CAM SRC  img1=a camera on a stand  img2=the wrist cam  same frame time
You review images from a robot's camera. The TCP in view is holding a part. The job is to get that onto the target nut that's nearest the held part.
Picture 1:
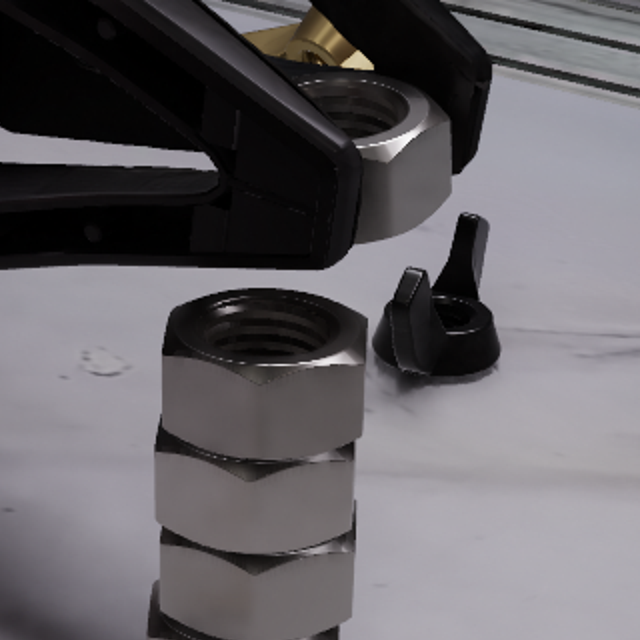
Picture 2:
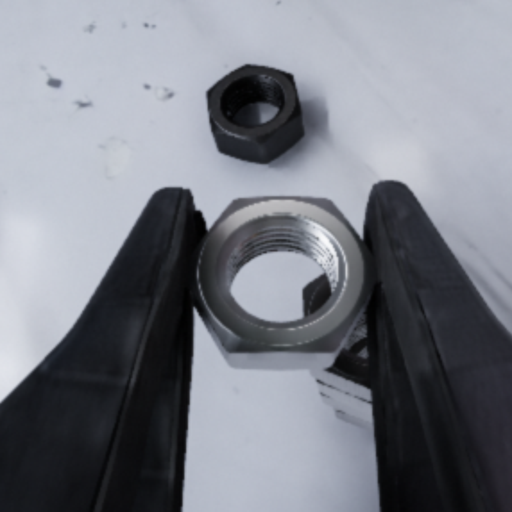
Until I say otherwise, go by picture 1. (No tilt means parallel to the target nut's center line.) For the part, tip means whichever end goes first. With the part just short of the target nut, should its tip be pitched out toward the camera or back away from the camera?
Out toward the camera

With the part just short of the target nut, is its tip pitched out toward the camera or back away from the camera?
Back away from the camera

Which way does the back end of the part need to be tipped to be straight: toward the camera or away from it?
The back end needs to be tipped away from the camera.

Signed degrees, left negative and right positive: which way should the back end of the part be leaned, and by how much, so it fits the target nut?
+5°

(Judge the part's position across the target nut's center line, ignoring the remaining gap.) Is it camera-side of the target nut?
No.

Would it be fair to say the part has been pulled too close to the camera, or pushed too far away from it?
pushed

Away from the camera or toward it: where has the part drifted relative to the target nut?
Away from it

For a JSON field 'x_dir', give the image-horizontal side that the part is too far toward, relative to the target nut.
right
